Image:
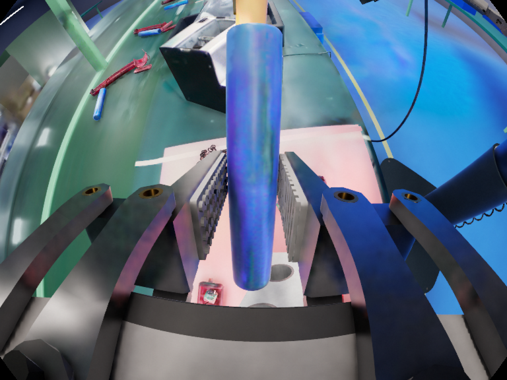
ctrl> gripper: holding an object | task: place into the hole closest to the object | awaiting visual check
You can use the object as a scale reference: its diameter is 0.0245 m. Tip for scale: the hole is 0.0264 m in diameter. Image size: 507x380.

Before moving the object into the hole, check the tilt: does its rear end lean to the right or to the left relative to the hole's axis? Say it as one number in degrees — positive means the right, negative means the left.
8
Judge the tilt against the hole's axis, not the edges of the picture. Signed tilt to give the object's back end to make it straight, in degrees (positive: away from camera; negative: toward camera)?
+15°
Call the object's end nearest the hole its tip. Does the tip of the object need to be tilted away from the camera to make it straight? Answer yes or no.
no
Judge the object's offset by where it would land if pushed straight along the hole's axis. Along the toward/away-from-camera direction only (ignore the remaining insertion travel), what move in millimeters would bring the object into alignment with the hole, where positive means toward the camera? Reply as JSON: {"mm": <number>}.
{"mm": 3.4}
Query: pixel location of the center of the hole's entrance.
(259, 316)
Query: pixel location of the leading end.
(251, 278)
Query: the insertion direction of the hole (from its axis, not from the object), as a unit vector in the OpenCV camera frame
[0.16, 0.97, 0.18]
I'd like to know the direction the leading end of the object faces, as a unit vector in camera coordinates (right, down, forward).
[-0.01, 0.92, 0.40]
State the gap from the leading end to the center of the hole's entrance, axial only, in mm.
33.7
